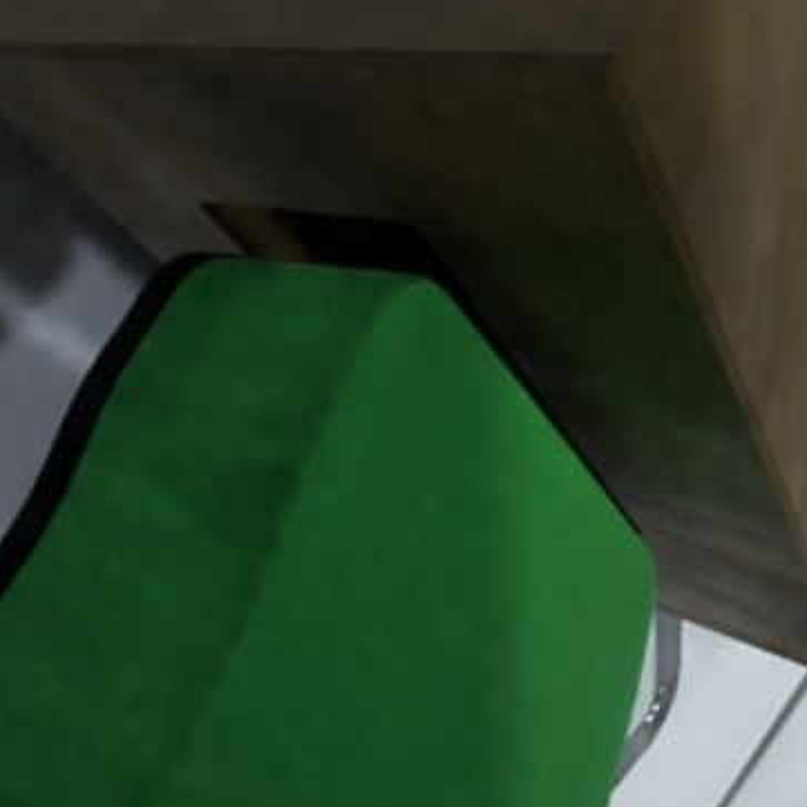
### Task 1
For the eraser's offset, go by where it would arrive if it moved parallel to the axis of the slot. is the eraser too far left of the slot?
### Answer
no
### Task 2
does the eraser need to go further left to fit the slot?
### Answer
yes
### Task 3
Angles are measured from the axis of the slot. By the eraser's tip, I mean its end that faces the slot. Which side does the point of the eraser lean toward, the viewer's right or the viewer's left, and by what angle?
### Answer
The viewer's left, 1.6°
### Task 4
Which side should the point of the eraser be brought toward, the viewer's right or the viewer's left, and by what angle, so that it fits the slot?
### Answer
The viewer's right, 1.6°
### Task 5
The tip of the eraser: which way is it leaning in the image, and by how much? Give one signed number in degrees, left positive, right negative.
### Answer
1.6°
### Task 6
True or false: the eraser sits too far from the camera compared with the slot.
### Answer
False
